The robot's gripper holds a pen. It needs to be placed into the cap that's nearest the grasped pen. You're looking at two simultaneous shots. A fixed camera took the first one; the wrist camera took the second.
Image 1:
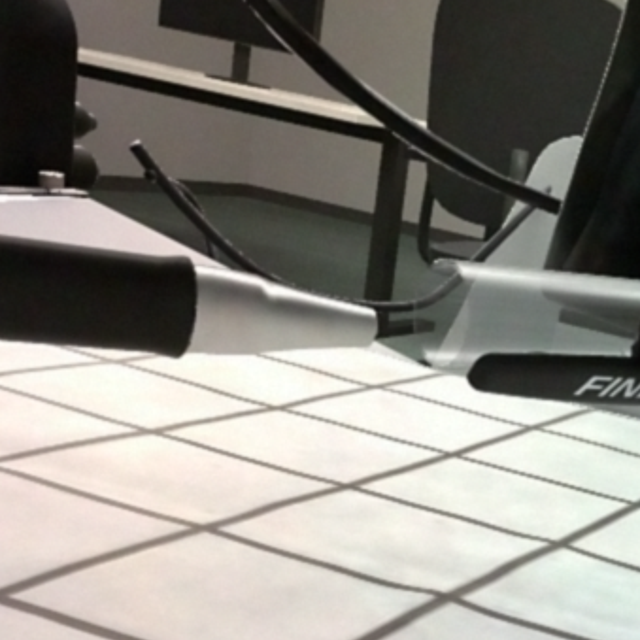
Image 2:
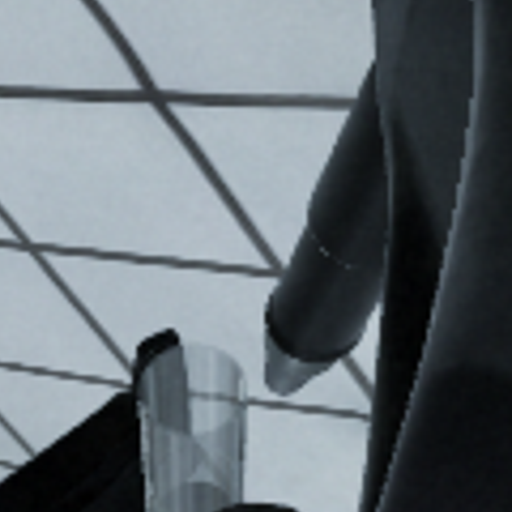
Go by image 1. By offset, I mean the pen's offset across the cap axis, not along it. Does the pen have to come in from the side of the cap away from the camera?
Yes

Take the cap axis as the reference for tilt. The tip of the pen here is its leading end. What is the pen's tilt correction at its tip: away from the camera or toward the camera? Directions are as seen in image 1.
The tip needs 10° away from the camera.

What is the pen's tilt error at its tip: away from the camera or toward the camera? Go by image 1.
The tip is off by 10° toward the camera.

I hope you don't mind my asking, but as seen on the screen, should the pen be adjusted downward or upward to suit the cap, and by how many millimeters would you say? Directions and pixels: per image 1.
Upward, 1.6 mm

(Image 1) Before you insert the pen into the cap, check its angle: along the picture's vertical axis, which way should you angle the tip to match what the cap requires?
Up

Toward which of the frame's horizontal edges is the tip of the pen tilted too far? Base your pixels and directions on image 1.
Toward the bottom edge
